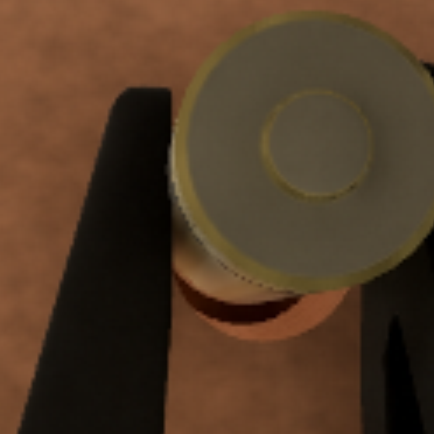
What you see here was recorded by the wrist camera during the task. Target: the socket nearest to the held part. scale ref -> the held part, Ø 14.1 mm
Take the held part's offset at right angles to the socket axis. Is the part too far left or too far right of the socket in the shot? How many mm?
Left, 2 mm

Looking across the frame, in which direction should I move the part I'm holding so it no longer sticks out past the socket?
To the right.

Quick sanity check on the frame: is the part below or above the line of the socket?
Above

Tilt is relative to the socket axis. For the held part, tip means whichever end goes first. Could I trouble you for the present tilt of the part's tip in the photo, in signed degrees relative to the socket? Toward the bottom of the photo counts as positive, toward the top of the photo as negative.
+4°

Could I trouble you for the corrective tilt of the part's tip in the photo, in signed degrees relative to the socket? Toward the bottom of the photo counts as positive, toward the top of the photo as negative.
-4°
